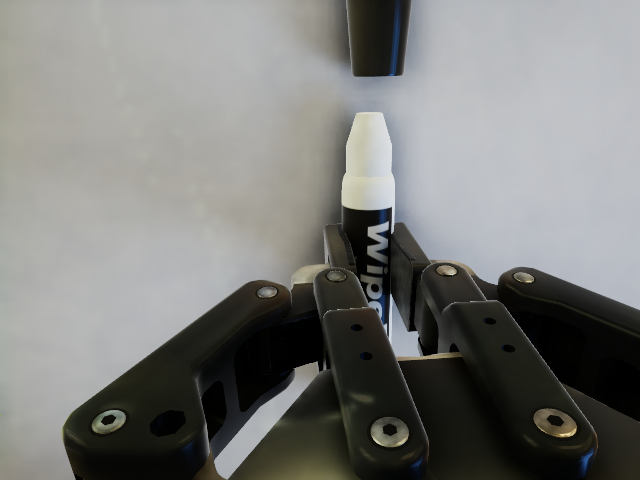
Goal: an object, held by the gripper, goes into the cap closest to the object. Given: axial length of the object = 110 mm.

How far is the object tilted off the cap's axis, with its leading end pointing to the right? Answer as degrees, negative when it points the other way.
0
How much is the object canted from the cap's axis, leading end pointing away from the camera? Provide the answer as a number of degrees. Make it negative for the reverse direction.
+2
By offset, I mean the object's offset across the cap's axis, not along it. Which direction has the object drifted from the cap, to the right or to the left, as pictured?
It has drifted to the left.
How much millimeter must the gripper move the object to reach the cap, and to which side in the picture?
2.3 mm to the right
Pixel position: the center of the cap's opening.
(377, 74)
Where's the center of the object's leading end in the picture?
(369, 113)
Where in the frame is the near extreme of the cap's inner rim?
(377, 75)
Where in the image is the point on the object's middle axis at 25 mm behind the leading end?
(368, 192)
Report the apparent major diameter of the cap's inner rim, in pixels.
49
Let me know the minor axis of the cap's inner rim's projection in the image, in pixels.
1
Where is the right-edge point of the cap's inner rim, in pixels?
(402, 74)
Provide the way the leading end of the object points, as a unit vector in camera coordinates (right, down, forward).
[-0.02, -0.95, -0.32]
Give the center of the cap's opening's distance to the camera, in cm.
15.2 cm
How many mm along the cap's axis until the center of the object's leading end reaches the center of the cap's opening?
11.2 mm
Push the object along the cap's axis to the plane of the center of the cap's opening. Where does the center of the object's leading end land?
(369, 74)
